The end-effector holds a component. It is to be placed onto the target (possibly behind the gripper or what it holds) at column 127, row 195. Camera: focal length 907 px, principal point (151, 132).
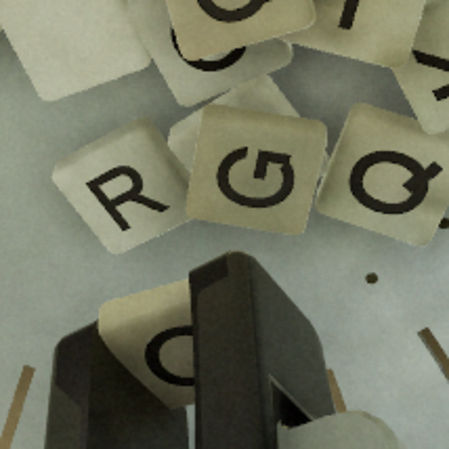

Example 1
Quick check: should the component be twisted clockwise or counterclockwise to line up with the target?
counterclockwise
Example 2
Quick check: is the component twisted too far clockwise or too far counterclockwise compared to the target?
clockwise
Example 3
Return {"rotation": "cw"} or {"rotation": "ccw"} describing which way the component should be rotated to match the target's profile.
{"rotation": "ccw"}
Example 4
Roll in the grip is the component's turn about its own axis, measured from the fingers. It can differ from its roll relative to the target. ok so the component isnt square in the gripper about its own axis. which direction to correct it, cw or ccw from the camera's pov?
ccw
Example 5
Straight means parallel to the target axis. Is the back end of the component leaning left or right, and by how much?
Right, 7°
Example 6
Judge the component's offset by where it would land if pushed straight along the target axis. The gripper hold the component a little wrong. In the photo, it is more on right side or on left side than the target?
Right side
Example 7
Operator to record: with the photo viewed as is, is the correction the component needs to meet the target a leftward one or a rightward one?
Leftward
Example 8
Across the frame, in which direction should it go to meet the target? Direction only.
left
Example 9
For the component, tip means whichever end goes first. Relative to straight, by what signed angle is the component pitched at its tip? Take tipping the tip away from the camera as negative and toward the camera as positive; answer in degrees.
+5°
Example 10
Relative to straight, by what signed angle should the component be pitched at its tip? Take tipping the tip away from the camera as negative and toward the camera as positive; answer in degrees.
-5°
